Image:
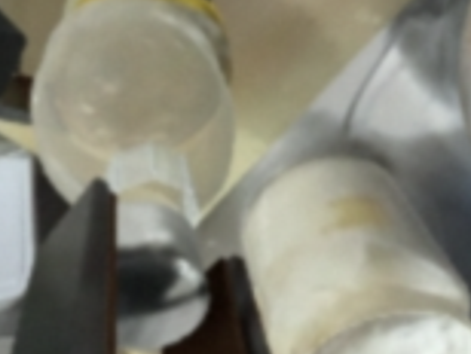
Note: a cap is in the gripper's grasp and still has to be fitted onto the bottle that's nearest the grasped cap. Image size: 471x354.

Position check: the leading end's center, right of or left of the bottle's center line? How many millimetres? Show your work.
Leading end at (136, 251), bottle at (150, 217)
Gap along the axis ≈ 6.4 mm
Pushed straight on, it lands at (135, 235)
Its miss has a component of 16.1 px left
Scale that way ≈ 4.05 px/mm
Offset = 16.1 / 4.05 = 4.0 mm
So: left, 4.0 mm
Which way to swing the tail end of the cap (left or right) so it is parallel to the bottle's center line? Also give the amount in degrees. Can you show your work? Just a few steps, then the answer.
Leading end at (136, 251)
20 mm back along its center line: (141, 309)
If it were straight, that would be at (139, 309)
The difference has a component of 1.6 px right
At about 4.62 px/mm, that's 1.6 / 4.62 = 0.3 mm
Its tail end leans asin(0.3 / 20) = 1° that way, so its leading end points left
So: left, 1°
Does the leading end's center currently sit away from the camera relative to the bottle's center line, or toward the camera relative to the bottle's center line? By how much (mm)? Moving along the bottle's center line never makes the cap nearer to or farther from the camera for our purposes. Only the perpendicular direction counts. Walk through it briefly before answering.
Leading end at (136, 251), bottle at (150, 217)
Gap along the axis ≈ 6.4 mm
Pushed straight on, it lands at (135, 235)
Its miss has a component of 16.8 px away from the camera
Scale that way ≈ 3.23 px/mm
Offset = 16.8 / 3.23 = 5.2 mm
So: away, 5.2 mm
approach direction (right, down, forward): [0.01, -0.62, 0.78]
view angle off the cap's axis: 39°
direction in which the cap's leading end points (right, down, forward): [-0.01, -0.62, 0.79]
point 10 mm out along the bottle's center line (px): (152, 242)
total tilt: 1°
